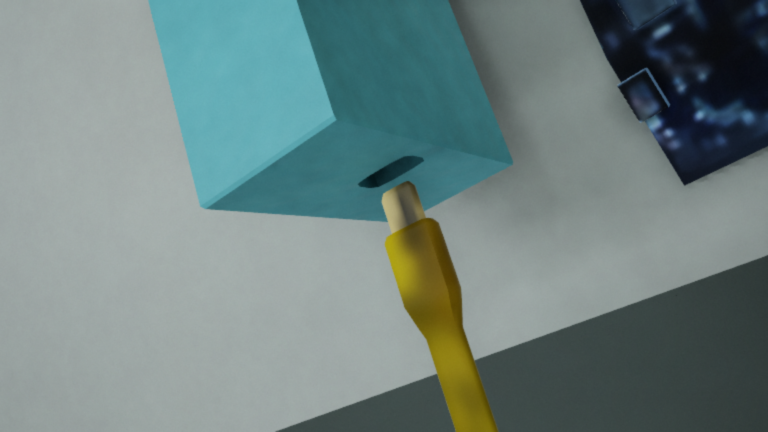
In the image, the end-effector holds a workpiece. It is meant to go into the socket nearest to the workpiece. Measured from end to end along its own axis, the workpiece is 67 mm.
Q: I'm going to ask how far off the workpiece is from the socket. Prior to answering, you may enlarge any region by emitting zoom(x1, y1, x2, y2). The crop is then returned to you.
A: zoom(210, 52, 590, 432)
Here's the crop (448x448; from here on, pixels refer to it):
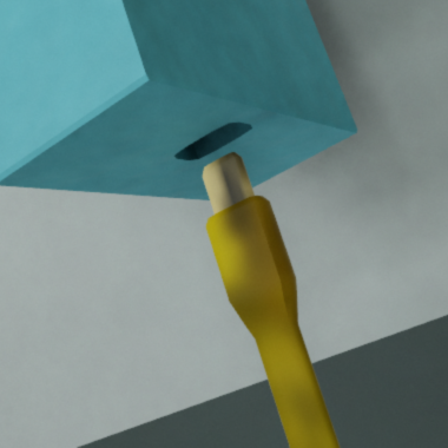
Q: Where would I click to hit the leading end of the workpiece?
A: (219, 160)
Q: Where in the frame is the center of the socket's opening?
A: (213, 142)
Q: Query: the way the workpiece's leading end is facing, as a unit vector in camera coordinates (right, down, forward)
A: [-0.29, -0.91, 0.28]
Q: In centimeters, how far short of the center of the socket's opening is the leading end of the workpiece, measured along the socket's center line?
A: 0.45 cm
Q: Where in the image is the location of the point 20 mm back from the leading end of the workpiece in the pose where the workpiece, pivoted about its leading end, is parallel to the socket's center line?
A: (268, 301)
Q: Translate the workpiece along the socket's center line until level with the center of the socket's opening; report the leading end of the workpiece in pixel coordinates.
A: (209, 130)
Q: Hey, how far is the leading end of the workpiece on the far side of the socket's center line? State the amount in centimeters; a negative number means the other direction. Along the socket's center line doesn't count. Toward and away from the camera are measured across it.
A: -0.48
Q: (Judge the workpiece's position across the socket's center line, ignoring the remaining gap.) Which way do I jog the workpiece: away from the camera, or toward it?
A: away
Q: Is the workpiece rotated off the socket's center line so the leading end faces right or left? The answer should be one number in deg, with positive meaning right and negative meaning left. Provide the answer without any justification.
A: 1
